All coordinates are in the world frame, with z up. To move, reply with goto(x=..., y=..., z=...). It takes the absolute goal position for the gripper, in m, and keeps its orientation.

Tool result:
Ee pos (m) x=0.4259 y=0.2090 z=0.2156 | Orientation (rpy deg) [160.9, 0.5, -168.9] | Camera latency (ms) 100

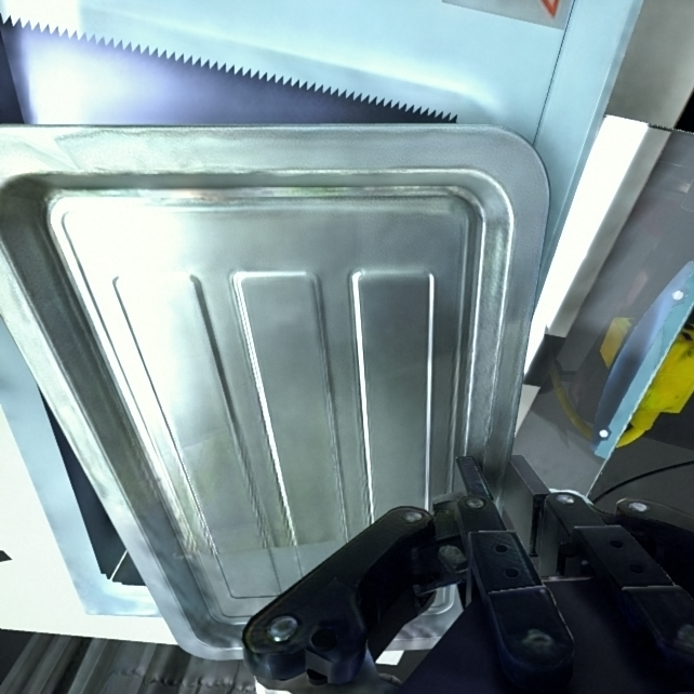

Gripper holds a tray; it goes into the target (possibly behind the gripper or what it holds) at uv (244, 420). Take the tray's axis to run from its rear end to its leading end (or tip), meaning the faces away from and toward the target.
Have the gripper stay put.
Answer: goto(x=0.4259, y=0.2090, z=0.2156)
